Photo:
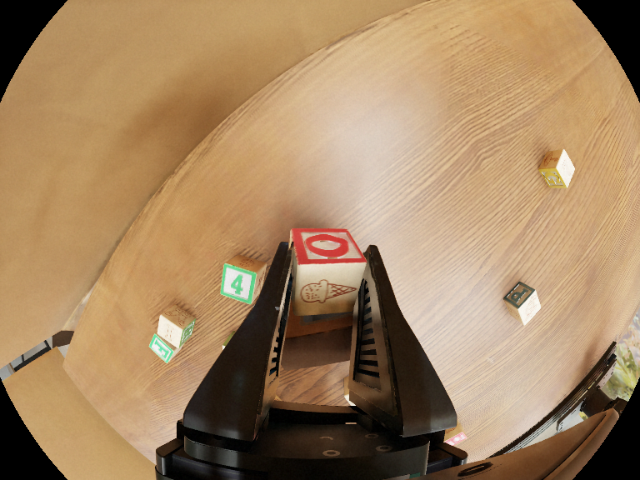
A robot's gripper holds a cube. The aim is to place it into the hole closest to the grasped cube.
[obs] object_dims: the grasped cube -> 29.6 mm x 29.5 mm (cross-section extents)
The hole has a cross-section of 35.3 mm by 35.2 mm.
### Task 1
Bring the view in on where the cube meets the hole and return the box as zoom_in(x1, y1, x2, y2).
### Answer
zoom_in(190, 190, 420, 420)
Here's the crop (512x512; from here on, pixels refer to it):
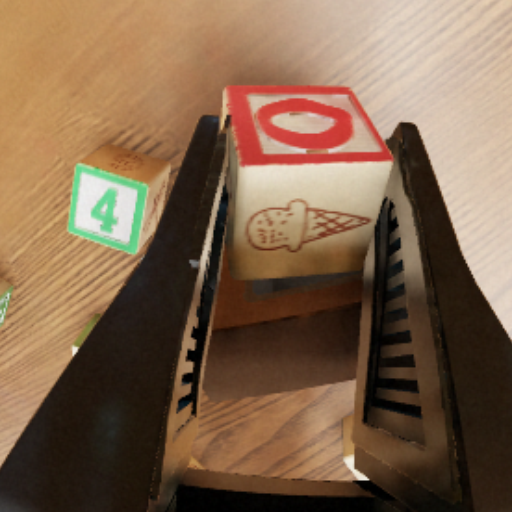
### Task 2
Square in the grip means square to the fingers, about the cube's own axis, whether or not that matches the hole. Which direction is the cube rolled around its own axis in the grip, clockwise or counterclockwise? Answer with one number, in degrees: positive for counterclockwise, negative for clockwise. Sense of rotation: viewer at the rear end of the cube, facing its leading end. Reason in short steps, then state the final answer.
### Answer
Across its leading end, its midline runs from [222, 233] to [346, 226]
Square in the fingers, that would run from [222, 224] to [348, 234]
So it's rolled about 12° counterclockwise
Answer: 12
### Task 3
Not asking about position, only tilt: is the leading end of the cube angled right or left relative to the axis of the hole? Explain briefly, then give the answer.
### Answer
Leading end at [286, 230]
30 mm back along its center line: [303, 120]
If it were straight, that would be at [248, 116]
The difference has a component of 51.0 px right
At about 4.93 px/mm, that's 51.0 / 4.93 = 10.3 mm
Its rear end leans asin(10.3 / 30) = 20° that way, so its leading end points left
Answer: Left
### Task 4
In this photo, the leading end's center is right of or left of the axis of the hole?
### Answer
Left
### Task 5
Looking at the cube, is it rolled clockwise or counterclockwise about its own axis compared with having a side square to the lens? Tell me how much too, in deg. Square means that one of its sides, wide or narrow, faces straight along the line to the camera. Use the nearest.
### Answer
18 degrees counterclockwise
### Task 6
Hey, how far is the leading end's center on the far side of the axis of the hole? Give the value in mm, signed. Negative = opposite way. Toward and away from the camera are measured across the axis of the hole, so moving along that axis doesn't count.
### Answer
-13.7
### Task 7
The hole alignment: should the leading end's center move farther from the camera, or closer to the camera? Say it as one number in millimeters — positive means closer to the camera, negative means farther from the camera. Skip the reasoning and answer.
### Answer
-13.7
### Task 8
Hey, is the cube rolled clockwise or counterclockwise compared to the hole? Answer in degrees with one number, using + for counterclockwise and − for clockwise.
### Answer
10
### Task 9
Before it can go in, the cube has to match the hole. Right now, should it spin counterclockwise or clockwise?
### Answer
clockwise
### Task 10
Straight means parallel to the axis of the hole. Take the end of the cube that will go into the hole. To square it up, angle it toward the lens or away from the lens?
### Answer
Toward the lens
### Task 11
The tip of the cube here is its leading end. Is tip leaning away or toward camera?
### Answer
away
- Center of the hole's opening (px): [317, 238]
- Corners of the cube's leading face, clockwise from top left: [216, 191], [330, 187], [365, 271], [230, 282]
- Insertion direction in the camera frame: [0.26, 0.88, 0.40]
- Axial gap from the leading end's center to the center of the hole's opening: 15.5 mm
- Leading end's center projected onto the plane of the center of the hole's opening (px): [302, 277]
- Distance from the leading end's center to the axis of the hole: 15.3 mm
